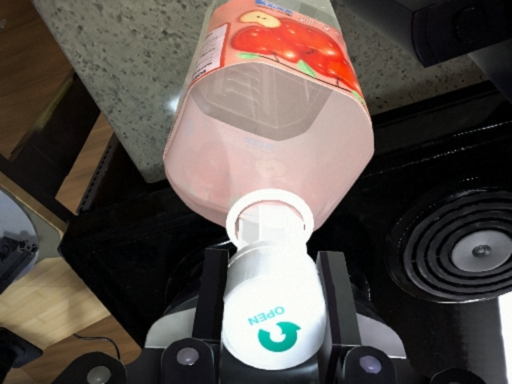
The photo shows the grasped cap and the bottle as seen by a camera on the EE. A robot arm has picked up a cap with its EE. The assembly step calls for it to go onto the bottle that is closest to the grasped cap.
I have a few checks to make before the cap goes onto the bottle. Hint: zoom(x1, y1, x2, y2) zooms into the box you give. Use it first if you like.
zoom(160, 164, 380, 384)
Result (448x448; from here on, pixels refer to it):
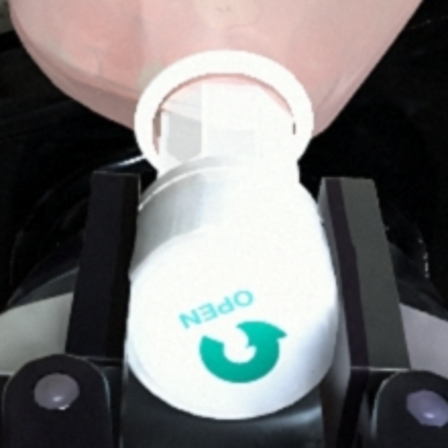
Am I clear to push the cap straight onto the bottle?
Not yet. Swing the cap's tail end 18.3° away from the camera, pivoting on its leading end. Shift the cap 5.4 mm away from the camera. Then guide it straight on.
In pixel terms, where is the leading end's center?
[226, 246]
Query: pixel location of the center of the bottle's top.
[226, 205]
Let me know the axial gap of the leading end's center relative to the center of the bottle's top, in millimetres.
13.9
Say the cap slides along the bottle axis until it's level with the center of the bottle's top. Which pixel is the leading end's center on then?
[225, 182]
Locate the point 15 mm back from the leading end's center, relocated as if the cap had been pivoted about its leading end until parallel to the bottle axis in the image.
[227, 327]
